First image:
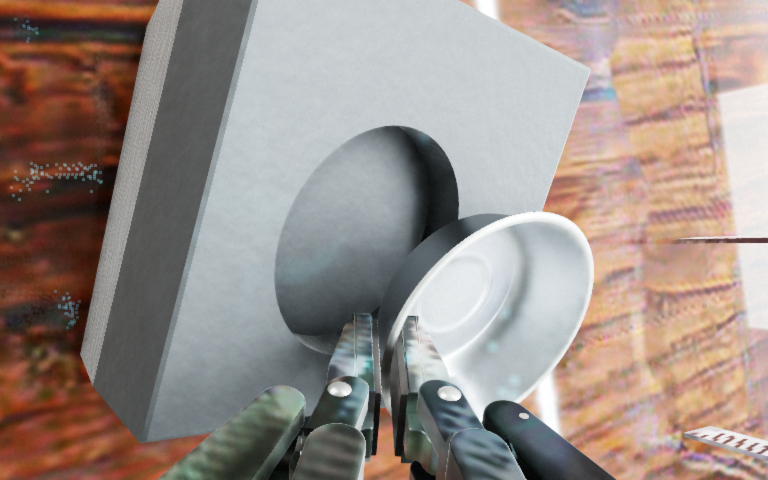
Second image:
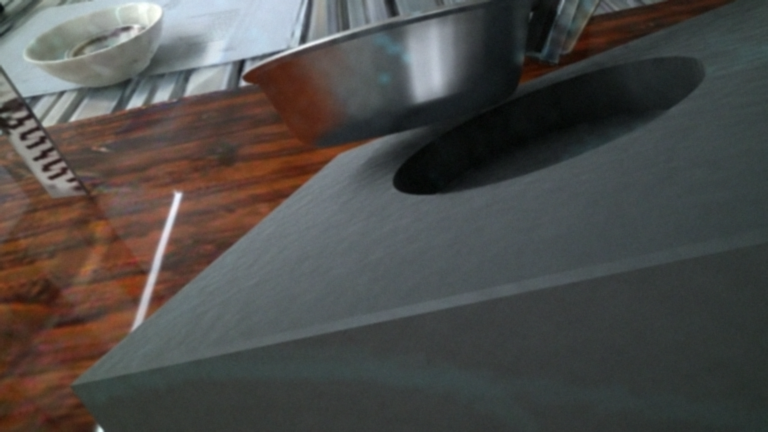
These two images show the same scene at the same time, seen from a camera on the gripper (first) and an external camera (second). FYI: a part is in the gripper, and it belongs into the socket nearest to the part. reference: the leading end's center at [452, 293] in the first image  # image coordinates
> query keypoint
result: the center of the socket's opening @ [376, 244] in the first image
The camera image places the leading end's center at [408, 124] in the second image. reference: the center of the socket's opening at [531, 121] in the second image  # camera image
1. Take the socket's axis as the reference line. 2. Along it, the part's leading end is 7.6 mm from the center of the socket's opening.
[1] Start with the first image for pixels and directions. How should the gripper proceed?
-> Swing the part's rear end 11 degrees toward the top of the picture and 5 degrees to the far side, pivoting on its leading end. Move the part 2.5 mm toward the top of the picture and 33.1 mm to the near side. Then guide it straight in.
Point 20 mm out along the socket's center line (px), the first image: [426, 270]
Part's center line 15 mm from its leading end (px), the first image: [481, 320]
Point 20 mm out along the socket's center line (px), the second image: [500, 35]
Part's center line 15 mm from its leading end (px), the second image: [395, 67]
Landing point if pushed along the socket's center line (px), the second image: [420, 150]
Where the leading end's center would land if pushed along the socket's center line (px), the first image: [434, 284]
